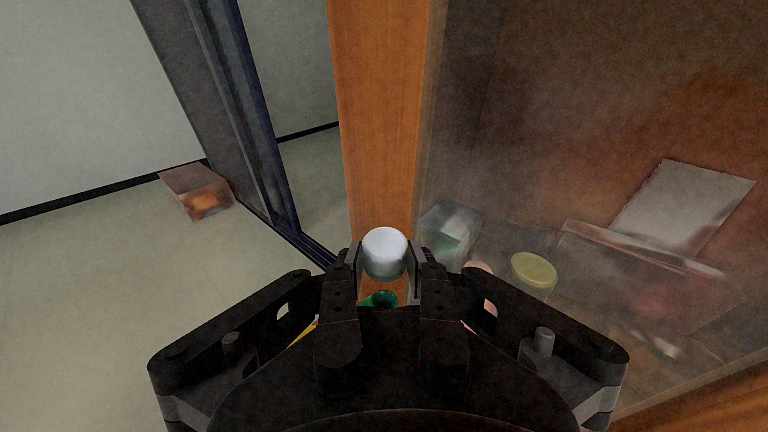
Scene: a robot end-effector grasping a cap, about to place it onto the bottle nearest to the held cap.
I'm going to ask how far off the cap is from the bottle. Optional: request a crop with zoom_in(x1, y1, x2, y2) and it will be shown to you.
zoom_in(340, 220, 450, 330)
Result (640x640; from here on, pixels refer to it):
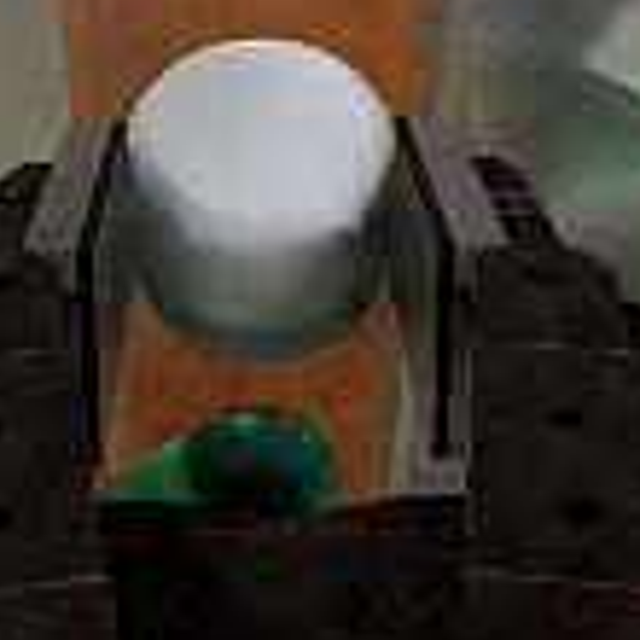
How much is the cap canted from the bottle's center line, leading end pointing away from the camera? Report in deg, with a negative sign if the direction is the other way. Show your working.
If it were straight, the cap would be seen about 41° from end-on
It's seen about 35° from end-on
Its top leans 41 - 35 = 6° toward the camera, so its leading end points away from the camera
Answer: 6
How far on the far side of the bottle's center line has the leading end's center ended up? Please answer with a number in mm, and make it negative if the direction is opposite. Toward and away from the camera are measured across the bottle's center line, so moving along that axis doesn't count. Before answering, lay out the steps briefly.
Leading end at (259, 251), bottle at (255, 474)
Gap along the axis ≈ 35.9 mm
Pushed straight on, it lands at (258, 422)
Its miss has a component of 52.0 px away from the camera
Scale that way ≈ 6.45 px/mm
Offset = 52.0 / 6.45 = 8.1 mm
Answer: 8.1
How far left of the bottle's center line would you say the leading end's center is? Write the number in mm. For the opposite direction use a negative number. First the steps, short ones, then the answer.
Leading end at (259, 251), bottle at (255, 474)
Gap along the axis ≈ 35.9 mm
Pushed straight on, it lands at (258, 422)
Its miss has a component of 2.5 px right
Scale that way ≈ 7.26 px/mm
Offset = 2.5 / 7.26 = 0.3 mm
Answer: -0.3
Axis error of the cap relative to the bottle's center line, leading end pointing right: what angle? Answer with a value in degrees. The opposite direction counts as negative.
0
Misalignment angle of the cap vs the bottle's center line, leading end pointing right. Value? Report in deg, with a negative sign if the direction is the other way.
0
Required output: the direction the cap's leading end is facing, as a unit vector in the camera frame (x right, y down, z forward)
[0.00, 0.72, 0.69]
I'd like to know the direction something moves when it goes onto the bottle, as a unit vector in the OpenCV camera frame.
[0.00, 0.79, 0.61]
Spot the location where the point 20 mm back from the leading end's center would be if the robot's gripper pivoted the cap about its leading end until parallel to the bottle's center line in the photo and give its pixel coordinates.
(261, 135)
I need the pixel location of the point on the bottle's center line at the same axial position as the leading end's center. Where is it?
(256, 303)
